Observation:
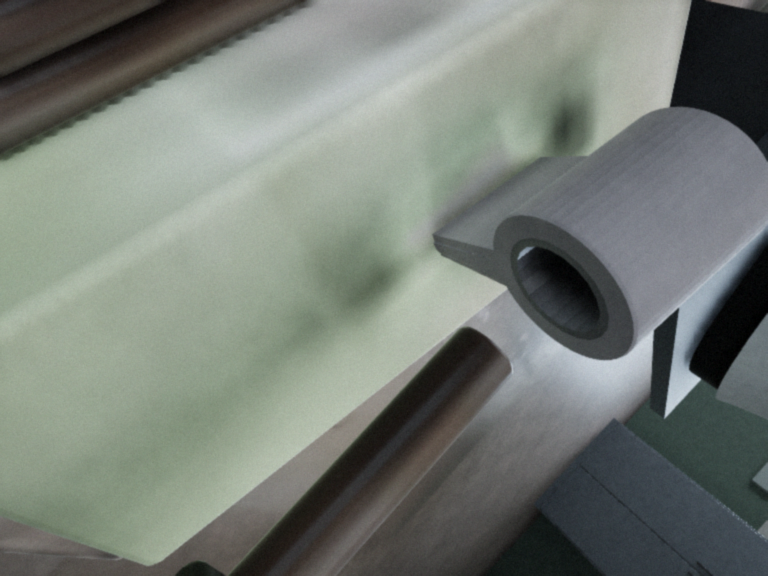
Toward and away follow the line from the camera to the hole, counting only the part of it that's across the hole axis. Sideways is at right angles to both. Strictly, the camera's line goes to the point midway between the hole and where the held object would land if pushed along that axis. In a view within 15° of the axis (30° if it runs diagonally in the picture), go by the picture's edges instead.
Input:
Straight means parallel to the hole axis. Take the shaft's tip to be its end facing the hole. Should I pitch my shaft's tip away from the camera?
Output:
Yes.
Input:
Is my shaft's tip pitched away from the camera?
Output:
No.
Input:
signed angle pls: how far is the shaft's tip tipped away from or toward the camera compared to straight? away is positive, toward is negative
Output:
-5°
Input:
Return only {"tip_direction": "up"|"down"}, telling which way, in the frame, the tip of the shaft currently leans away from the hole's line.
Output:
{"tip_direction": "up"}
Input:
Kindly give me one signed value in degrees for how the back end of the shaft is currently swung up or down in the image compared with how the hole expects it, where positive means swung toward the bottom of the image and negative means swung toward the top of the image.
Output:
+8°
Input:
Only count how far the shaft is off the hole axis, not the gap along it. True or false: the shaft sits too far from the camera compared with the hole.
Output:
True
